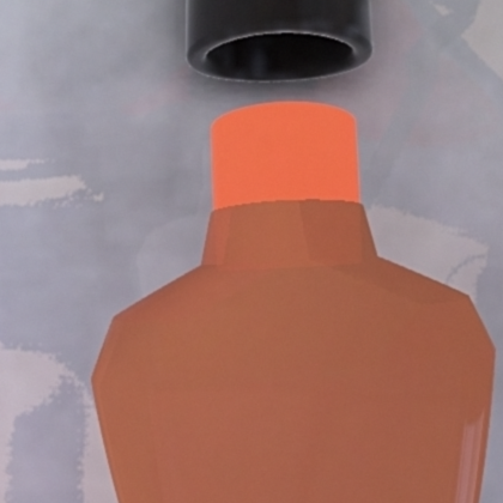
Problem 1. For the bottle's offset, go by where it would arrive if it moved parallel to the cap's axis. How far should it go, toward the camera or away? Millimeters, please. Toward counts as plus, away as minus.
-2.2 mm
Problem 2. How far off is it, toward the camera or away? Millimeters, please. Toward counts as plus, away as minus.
+2.2 mm
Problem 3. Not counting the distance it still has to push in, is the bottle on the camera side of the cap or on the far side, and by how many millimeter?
On the camera side, 2.2 mm.
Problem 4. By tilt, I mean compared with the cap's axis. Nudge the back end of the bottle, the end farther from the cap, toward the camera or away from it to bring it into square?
Away from it
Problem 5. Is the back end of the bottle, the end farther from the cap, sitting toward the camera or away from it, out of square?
Toward the camera
